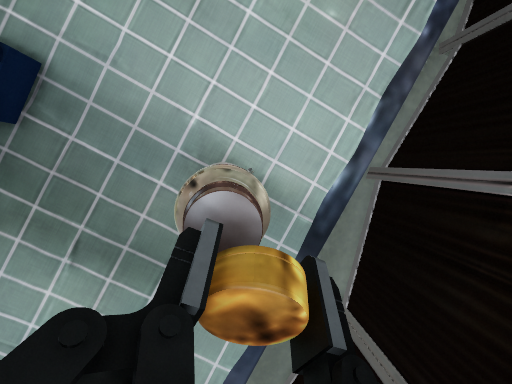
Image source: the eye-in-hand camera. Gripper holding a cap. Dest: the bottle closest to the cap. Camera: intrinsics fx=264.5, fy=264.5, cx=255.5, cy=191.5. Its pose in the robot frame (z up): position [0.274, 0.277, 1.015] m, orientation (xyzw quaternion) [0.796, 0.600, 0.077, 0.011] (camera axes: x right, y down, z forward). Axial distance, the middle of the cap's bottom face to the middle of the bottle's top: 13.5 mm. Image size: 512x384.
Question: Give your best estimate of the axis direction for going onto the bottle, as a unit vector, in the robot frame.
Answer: [0.00, 0.00, -1.00]
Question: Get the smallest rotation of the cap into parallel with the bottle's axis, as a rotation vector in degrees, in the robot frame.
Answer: [-17, -27, 0]
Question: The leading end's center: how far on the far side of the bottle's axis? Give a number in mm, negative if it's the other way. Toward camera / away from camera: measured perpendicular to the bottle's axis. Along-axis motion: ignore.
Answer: 18
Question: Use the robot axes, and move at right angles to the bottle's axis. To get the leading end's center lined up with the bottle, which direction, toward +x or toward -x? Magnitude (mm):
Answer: 19 mm -x
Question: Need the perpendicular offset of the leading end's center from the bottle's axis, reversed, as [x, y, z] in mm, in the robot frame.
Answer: [-19.1, -6.9, 0.0]
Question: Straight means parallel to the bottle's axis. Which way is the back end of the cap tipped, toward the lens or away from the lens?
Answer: Away from the lens
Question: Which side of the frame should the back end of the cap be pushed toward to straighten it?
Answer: Right
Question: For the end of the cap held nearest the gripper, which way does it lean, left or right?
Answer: left
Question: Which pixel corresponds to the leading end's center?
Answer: (254, 279)
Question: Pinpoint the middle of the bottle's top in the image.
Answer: (223, 230)
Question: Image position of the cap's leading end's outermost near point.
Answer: (244, 244)
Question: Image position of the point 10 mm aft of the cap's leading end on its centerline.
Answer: (252, 303)
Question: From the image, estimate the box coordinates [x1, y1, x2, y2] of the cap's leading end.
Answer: [203, 244, 305, 307]
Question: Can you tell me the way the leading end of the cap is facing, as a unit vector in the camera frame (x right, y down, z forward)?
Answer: [0.05, -0.60, 0.80]
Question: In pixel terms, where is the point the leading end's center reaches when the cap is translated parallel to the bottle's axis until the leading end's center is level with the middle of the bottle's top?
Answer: (250, 266)
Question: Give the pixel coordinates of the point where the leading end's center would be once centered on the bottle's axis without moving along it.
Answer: (223, 239)
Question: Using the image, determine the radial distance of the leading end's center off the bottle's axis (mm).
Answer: 20
